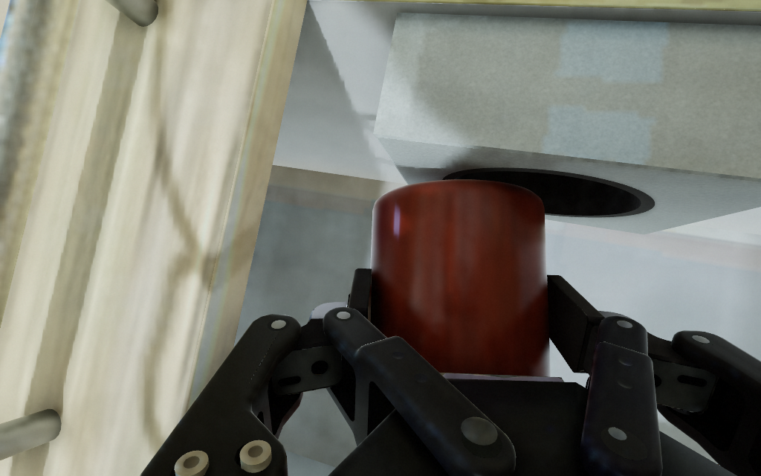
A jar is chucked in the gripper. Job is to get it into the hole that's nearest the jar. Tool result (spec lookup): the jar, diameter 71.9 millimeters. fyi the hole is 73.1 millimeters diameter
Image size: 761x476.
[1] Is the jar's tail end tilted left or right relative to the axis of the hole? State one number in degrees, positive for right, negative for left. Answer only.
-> 10
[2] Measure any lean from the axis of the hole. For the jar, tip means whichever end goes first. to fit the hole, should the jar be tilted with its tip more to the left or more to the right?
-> right
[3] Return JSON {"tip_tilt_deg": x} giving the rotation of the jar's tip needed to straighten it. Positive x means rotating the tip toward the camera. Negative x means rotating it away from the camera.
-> {"tip_tilt_deg": 4}
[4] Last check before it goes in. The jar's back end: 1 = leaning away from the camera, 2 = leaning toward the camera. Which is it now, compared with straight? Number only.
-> 2
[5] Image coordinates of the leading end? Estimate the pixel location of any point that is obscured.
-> (455, 202)
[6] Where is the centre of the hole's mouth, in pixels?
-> (537, 196)
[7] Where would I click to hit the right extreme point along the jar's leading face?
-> (538, 200)
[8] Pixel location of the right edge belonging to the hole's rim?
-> (634, 209)
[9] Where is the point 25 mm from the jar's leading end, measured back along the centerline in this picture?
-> (454, 259)
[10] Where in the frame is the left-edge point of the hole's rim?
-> (451, 185)
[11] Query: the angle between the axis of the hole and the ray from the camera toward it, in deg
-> 78 degrees
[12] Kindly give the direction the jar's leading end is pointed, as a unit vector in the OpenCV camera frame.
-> [0.04, -0.98, 0.17]
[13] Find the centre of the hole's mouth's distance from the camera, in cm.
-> 17.8 cm
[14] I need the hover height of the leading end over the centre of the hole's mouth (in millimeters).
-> 8.1 mm
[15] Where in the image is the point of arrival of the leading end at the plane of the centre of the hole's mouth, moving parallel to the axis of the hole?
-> (458, 184)
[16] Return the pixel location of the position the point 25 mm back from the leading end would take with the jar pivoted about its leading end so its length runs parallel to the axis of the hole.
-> (444, 258)
